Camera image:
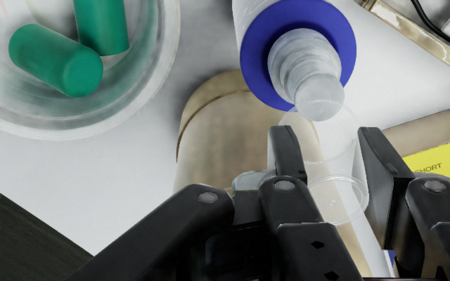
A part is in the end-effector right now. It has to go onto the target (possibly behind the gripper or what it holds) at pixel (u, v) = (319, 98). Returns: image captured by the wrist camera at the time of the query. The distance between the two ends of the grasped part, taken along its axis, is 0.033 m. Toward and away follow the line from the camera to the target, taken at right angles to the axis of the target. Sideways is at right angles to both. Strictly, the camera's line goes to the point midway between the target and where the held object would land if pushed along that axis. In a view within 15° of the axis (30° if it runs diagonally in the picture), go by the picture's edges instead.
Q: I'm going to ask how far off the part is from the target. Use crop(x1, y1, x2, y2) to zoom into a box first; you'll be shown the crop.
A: crop(210, 10, 450, 250)
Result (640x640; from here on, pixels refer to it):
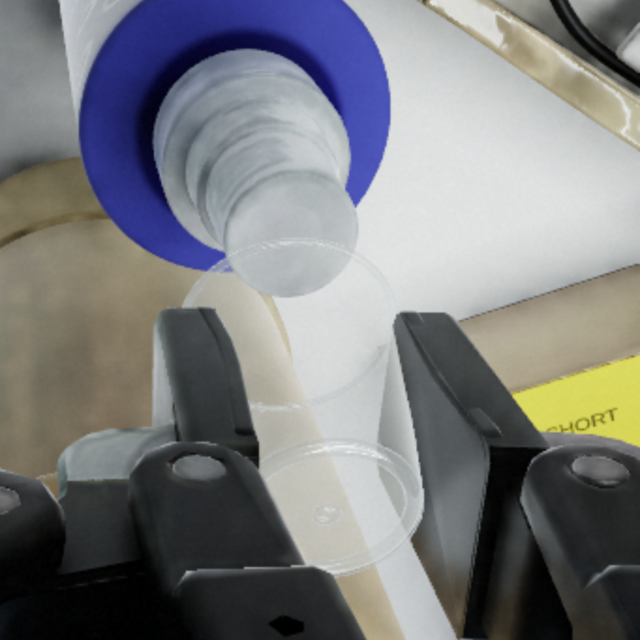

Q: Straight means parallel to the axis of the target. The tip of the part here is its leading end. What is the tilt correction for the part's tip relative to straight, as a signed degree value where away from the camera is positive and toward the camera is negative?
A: +13°

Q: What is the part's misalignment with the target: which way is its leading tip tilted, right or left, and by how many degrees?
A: Right, 7 degrees

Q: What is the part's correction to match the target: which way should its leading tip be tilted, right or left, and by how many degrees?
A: Left, 7 degrees

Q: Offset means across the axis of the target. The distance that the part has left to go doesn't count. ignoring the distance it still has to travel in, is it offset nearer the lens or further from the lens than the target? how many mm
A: further from the lens, 7.6 mm

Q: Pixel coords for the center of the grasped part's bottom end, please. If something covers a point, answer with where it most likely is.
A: [285, 326]

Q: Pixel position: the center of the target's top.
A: [291, 235]

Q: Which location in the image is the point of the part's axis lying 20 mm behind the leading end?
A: [309, 433]

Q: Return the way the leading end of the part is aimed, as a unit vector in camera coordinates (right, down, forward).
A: [0.00, -0.63, 0.78]

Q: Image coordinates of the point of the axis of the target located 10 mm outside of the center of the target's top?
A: [306, 263]

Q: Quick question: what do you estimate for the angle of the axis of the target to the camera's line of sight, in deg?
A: 22

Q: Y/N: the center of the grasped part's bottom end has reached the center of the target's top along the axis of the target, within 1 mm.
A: no

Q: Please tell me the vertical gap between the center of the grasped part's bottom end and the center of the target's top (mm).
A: 7.9

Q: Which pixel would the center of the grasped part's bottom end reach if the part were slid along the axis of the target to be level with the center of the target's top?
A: [275, 302]
